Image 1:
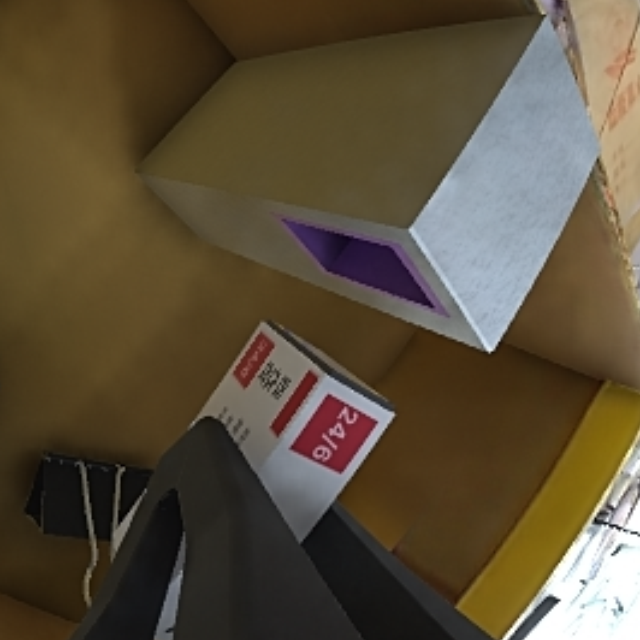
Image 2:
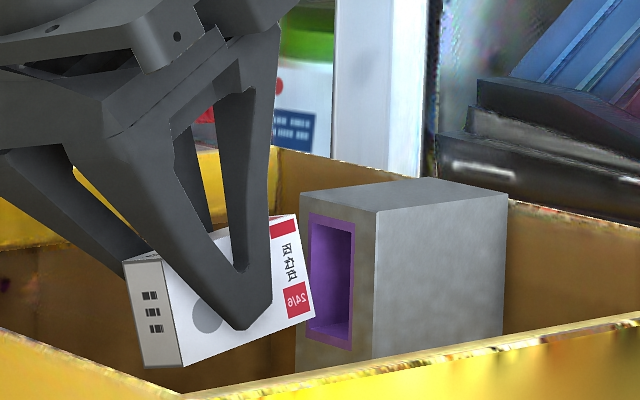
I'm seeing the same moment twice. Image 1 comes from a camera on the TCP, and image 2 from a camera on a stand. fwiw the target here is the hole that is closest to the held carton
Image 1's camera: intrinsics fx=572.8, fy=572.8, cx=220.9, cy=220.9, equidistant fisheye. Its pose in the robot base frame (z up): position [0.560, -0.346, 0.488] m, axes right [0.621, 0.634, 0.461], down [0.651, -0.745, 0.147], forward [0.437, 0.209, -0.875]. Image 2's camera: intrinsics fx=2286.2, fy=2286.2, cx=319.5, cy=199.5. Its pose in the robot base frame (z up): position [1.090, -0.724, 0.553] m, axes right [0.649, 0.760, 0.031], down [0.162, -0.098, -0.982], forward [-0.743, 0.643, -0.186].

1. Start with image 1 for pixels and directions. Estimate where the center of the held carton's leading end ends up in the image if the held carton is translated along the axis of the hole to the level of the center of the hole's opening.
(386, 277)
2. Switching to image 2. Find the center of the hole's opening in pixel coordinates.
(329, 281)
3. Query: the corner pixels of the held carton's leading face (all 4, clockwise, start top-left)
(258, 216), (297, 212), (318, 315), (278, 317)
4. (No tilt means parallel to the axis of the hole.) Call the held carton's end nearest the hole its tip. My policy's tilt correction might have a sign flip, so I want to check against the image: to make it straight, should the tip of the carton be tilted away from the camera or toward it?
The tip should be tilted toward the camera.
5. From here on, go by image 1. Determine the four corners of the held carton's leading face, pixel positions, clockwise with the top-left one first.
(265, 315), (323, 352), (399, 408), (330, 367)
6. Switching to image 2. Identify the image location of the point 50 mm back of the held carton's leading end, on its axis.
(162, 310)
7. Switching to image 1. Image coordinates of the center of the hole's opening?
(354, 261)
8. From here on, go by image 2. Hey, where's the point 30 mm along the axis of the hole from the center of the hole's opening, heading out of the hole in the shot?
(245, 294)
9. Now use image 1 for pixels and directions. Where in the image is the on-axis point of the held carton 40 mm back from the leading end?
(194, 541)
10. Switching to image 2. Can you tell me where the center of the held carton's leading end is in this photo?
(288, 265)
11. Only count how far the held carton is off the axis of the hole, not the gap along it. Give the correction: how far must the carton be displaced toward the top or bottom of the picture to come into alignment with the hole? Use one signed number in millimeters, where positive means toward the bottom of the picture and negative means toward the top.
+6.0 mm
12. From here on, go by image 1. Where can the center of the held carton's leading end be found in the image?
(326, 358)
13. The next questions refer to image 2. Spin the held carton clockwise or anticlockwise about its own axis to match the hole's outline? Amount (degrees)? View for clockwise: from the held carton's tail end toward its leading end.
clockwise, 12°
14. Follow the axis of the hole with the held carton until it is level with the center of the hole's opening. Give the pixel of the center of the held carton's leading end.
(336, 258)
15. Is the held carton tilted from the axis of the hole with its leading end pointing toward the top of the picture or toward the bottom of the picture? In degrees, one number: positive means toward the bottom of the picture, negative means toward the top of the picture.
-7
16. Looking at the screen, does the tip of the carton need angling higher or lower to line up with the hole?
Lower
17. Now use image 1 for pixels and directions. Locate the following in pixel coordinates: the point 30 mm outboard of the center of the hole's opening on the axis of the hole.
(249, 395)
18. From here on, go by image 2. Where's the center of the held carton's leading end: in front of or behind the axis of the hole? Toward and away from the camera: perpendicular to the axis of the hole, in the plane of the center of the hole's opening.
in front
